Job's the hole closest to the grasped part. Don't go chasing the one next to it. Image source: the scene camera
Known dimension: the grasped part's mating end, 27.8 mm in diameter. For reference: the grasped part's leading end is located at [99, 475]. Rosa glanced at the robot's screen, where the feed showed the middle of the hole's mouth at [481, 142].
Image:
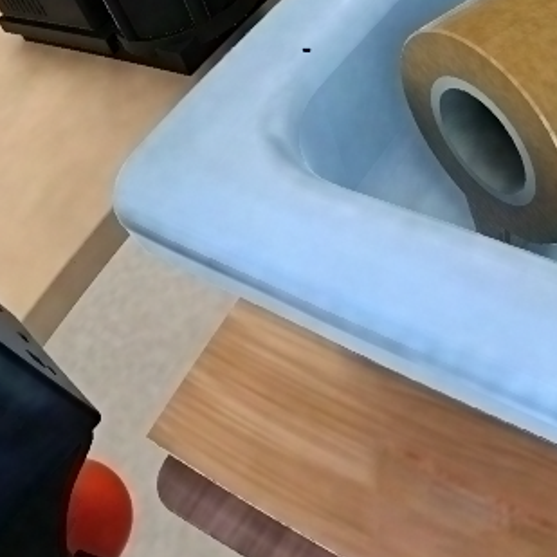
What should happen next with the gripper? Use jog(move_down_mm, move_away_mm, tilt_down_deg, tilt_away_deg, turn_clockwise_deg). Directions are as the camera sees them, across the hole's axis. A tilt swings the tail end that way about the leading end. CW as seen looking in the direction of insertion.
jog(-5.8, -10.9, -17, -21, 0)
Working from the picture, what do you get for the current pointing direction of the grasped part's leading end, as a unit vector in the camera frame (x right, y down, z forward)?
[0.58, -0.79, -0.18]
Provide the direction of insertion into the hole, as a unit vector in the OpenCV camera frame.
[0.76, -0.62, 0.22]
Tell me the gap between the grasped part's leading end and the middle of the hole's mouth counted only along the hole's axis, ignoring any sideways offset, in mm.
113
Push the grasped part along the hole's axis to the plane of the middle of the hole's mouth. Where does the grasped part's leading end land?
[480, 173]
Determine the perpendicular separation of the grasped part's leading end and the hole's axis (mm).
12
